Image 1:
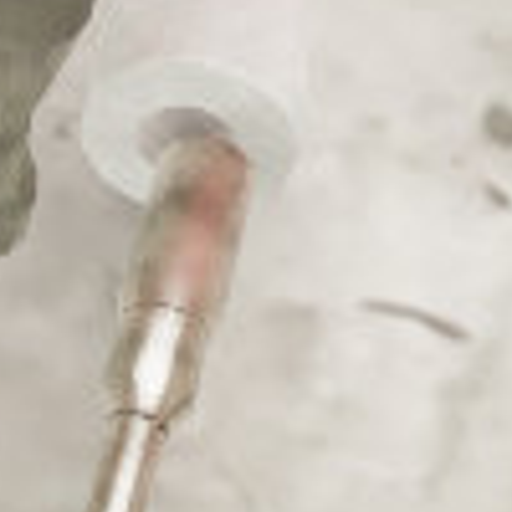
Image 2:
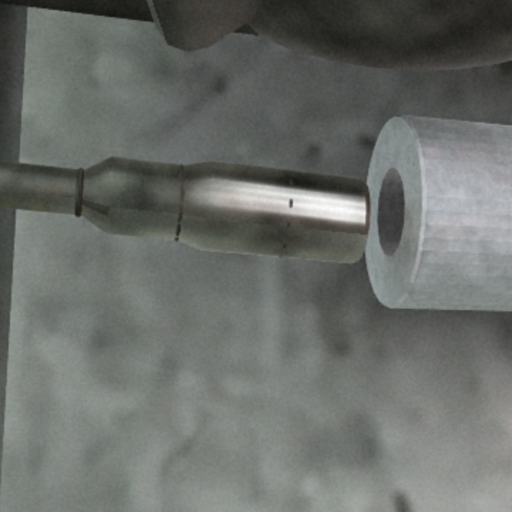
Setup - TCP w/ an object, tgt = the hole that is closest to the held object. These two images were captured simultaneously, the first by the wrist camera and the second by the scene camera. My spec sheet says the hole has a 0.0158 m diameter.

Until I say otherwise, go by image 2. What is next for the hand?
Swing the object's rear end 3° toward the bottom of the picture and 3° to the near side, pivoting on its leading end. Shift the object 2 mm toward the top of the picture and 4 mm to the far side. Then guide it straight in.
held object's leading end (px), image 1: (207, 168)
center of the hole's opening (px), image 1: (185, 143)
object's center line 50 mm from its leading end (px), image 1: (129, 458)
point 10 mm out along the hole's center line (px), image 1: (176, 190)
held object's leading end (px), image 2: (360, 221)
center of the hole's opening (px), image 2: (390, 212)
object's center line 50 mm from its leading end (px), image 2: (48, 189)
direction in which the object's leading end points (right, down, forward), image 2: [0.93, 0.06, 0.35]
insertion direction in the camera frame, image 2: [0.92, 0.01, 0.39]
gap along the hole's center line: 7 mm
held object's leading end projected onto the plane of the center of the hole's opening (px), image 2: (397, 223)
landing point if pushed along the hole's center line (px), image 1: (213, 136)
